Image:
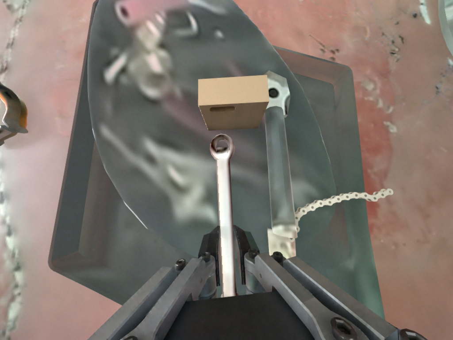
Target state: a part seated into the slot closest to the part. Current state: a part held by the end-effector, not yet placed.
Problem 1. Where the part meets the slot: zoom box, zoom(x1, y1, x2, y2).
zoom(150, 100, 290, 240)
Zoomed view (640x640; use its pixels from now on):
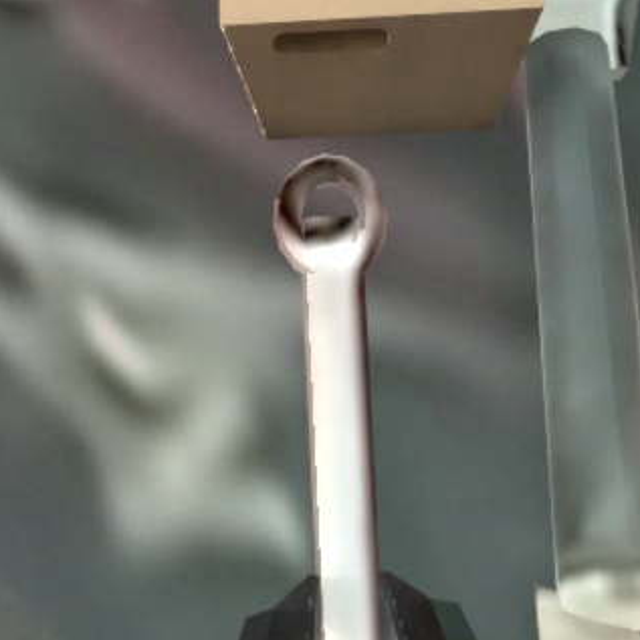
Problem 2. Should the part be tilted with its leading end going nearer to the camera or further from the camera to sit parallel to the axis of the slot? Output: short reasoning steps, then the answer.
If it were straight, the part would be seen about 65° from end-on
It's seen about 74° from end-on
Its back end leans 74 - 65 = 9° further from the camera, so its leading end points nearer to the camera
=> further
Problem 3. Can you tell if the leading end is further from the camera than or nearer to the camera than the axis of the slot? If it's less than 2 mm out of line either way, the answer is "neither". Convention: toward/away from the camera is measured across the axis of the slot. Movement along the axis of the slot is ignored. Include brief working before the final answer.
Leading end at (325, 154), slot at (330, 41)
Gap along the axis ≈ 25.9 mm
Pushed straight in, it lands at (323, 51)
Its miss has a component of 9.4 px further from the camera
Scale that way ≈ 2.6 px/mm
Offset = 9.4 / 2.6 = 3.6 mm
=> further
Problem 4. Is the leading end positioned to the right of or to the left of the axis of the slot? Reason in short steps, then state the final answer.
Leading end at (325, 154), slot at (330, 41)
Gap along the axis ≈ 25.9 mm
Pushed straight in, it lands at (323, 51)
Its miss has a component of 7.8 px to the left
Scale that way ≈ 4.26 px/mm
Offset = 7.8 / 4.26 = 1.8 mm
=> left
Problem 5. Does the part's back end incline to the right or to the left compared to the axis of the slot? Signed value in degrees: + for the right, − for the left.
1
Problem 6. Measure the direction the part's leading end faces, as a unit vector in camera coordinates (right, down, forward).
[-0.05, -1.00, 0.01]
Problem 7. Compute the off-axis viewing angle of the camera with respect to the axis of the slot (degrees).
56°
